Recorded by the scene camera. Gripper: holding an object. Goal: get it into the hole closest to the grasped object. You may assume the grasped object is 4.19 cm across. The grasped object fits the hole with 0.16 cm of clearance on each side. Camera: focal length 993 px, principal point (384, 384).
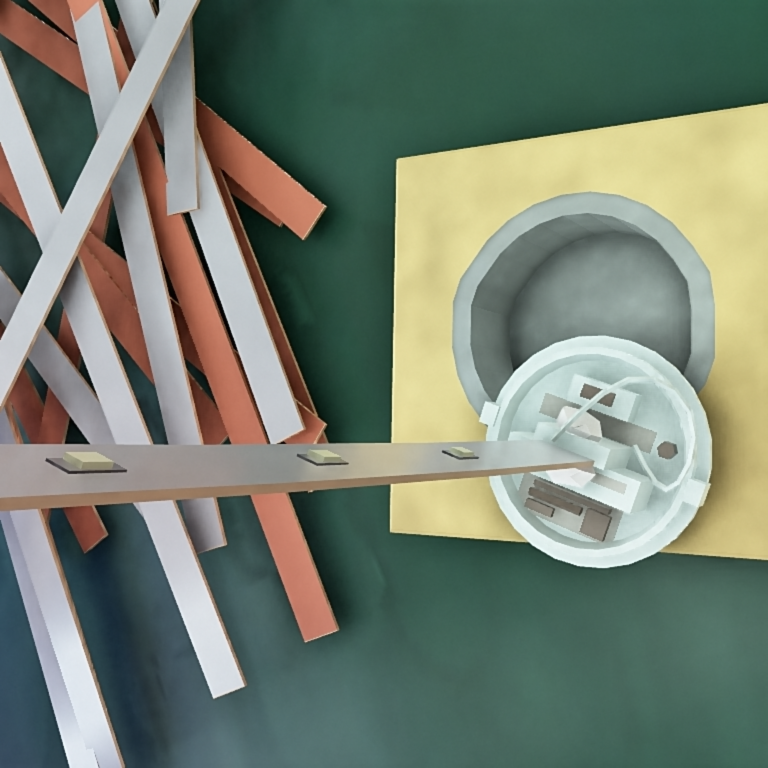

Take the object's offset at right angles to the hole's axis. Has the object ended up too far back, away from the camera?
No
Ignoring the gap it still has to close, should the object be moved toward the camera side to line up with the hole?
No
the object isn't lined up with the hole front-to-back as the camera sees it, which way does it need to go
back, away from the camera
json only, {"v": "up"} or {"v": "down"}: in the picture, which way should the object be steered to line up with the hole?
{"v": "up"}
